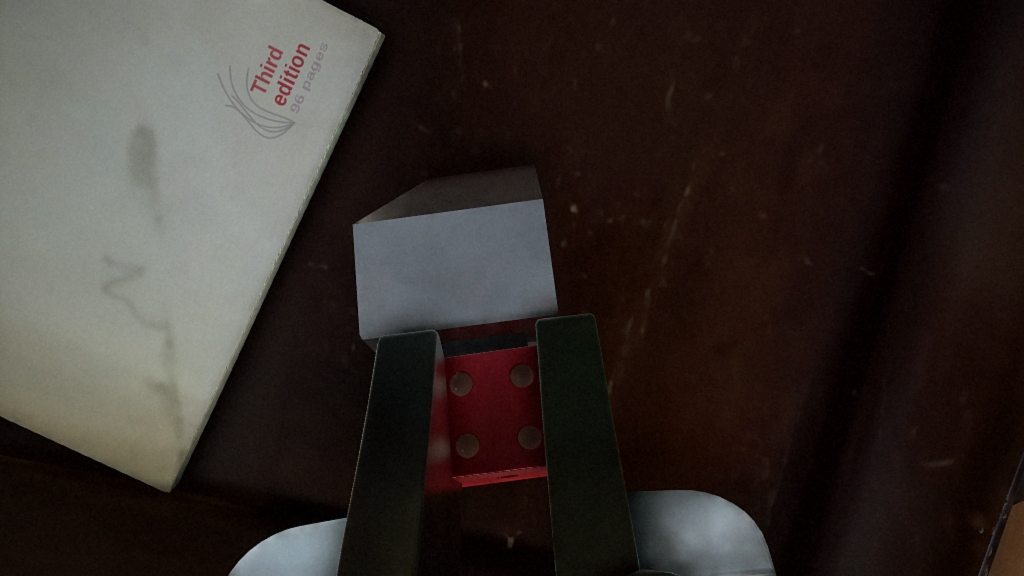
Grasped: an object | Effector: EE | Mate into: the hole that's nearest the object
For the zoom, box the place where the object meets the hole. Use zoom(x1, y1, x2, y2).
zoom(350, 170, 670, 490)
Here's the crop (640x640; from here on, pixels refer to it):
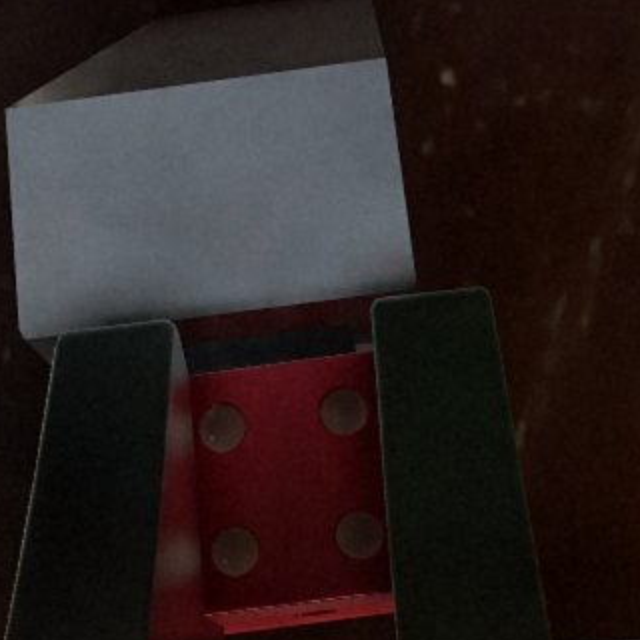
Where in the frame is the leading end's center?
(287, 386)
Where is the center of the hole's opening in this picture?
(245, 365)
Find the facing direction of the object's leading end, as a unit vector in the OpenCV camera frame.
[-0.12, -0.95, 0.30]
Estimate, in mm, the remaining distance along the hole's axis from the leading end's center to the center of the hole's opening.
3.9 mm
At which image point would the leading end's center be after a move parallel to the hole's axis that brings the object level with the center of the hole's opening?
(281, 328)
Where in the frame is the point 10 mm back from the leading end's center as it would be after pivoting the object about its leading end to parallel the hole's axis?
(304, 538)
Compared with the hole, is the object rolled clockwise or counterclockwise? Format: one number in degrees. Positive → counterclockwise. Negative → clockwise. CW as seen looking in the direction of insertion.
1
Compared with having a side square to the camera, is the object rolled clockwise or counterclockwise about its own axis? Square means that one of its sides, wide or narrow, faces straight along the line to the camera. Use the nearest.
Counterclockwise
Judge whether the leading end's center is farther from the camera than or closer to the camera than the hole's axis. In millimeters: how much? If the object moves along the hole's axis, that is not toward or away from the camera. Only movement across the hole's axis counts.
9.3 mm closer
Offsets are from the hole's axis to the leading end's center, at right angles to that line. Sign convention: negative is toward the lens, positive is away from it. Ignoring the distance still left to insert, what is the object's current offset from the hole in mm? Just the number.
-9.3
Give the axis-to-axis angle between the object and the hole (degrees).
1
